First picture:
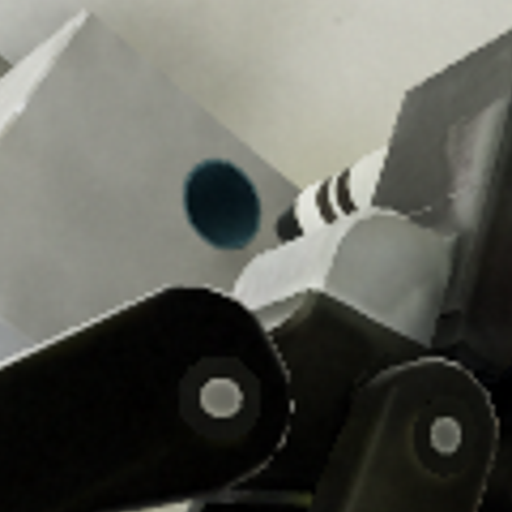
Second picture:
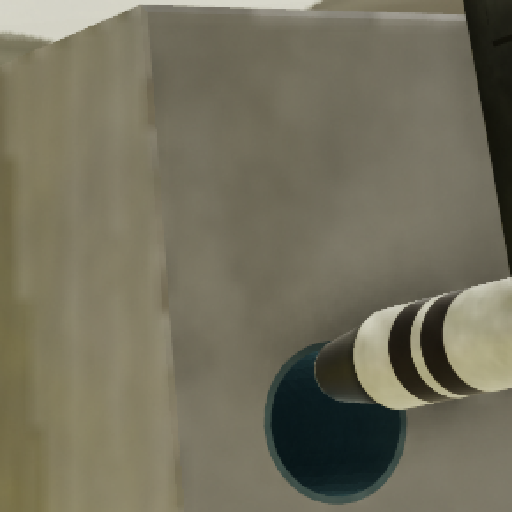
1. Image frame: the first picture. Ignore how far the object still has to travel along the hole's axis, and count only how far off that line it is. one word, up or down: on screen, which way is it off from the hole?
down
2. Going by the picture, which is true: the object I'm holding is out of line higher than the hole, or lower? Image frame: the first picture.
lower
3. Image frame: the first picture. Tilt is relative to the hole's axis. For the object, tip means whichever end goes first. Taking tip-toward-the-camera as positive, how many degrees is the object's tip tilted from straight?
-5 degrees
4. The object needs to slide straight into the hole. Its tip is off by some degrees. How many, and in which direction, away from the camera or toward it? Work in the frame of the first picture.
5 degrees, away from the camera.
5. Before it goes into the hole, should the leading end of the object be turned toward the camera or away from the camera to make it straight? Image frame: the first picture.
toward
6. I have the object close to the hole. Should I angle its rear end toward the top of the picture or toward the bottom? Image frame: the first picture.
Bottom
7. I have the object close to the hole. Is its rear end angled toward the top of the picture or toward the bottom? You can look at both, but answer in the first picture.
Top
